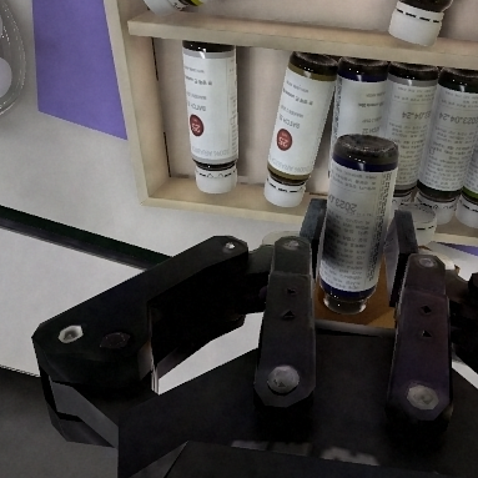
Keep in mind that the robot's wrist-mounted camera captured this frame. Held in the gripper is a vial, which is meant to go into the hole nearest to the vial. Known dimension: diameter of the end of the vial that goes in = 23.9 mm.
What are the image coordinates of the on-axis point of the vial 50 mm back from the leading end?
(360, 194)

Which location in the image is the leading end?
(345, 300)

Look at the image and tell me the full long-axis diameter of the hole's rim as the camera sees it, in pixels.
53 px

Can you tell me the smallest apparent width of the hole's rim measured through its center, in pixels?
36 px

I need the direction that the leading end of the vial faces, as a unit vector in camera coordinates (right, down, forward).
[-0.10, 0.89, 0.45]

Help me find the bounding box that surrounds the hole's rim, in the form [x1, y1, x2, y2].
[317, 278, 369, 314]

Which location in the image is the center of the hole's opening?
(343, 295)

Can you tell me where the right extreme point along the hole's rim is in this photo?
(369, 299)

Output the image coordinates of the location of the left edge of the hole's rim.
(317, 291)

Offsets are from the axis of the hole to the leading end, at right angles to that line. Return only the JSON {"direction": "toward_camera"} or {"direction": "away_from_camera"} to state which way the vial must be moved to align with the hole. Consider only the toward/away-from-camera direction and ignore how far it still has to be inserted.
{"direction": "away_from_camera"}

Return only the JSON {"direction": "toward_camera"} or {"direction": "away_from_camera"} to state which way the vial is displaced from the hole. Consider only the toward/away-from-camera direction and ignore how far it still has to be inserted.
{"direction": "toward_camera"}

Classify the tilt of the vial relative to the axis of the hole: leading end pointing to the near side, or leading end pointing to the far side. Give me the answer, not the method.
near side

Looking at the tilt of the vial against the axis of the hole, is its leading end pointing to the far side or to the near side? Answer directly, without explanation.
near side

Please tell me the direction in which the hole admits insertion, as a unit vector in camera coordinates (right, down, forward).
[-0.09, 0.84, 0.53]

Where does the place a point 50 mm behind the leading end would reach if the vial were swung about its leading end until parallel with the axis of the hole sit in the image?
(359, 199)

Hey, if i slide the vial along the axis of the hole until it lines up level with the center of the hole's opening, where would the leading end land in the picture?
(342, 320)

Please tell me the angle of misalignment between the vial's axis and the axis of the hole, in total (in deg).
5 degrees
